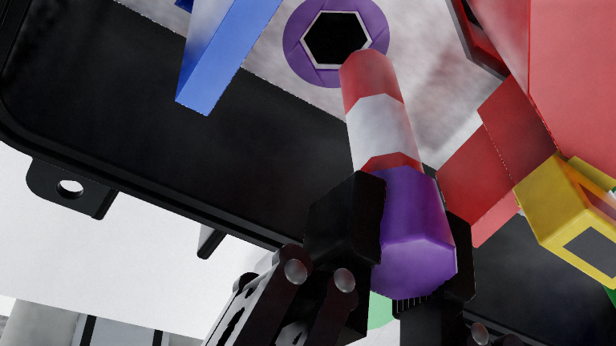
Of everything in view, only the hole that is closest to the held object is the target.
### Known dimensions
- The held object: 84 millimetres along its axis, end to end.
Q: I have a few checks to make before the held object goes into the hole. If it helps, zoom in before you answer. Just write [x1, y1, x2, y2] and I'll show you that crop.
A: [230, 0, 460, 230]
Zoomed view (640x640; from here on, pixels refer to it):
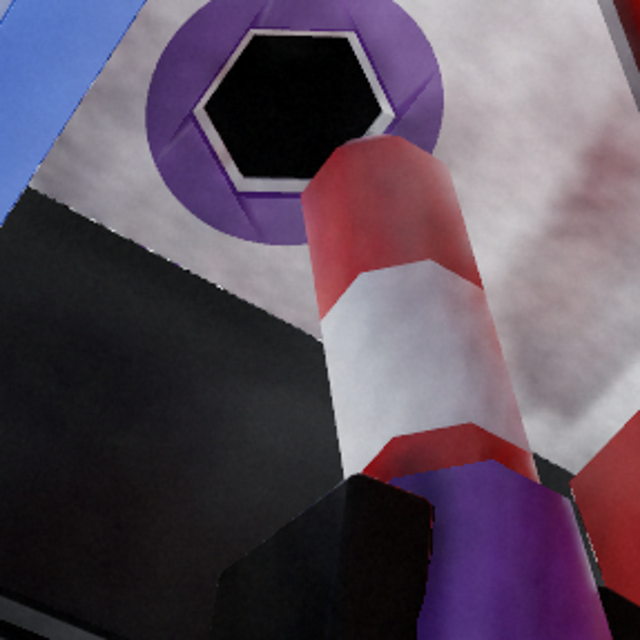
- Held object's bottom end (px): (368, 162)
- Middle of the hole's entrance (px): (294, 116)
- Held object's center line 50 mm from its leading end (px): (433, 454)
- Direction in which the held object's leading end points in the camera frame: [-0.04, -0.65, 0.76]
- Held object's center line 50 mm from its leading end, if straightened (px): (446, 442)
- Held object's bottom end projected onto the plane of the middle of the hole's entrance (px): (361, 137)
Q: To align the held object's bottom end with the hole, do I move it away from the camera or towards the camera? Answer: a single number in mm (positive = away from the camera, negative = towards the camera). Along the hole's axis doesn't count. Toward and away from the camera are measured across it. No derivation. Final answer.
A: -5
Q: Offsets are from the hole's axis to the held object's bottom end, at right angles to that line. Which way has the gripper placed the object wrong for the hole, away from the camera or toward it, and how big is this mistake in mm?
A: Away from the camera, 5 mm.
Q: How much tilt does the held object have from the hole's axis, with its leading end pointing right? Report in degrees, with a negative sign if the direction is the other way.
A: 2
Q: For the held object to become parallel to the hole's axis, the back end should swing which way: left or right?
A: Right
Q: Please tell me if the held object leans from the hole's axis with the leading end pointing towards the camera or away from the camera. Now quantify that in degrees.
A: Towards, 1°
